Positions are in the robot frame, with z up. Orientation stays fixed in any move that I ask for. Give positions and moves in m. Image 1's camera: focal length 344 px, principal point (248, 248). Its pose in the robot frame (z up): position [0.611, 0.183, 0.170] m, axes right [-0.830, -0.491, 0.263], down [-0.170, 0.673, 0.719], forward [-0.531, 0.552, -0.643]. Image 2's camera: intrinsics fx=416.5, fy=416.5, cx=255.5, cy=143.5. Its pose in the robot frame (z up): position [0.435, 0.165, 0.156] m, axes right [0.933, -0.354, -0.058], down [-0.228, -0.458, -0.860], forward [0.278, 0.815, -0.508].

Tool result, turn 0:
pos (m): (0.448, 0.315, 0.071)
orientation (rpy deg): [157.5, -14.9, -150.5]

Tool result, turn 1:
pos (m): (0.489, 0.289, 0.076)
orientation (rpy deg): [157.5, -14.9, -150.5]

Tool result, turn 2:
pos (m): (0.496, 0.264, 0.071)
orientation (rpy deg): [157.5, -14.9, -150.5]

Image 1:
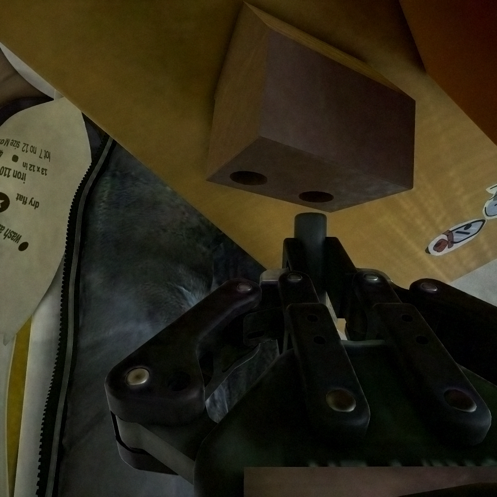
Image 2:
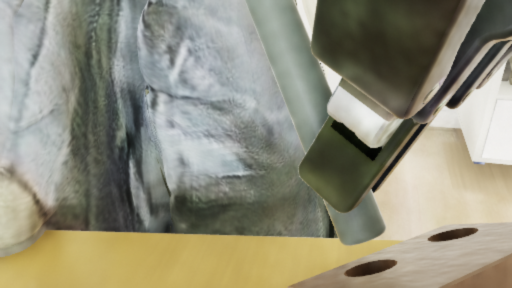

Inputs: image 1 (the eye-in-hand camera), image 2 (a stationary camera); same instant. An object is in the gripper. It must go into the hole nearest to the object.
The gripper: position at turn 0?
(0.448, 0.315, 0.071)
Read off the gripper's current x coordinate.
0.496
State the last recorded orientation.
[157.5, -14.9, -150.5]
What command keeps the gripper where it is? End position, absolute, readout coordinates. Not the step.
(0.496, 0.264, 0.071)
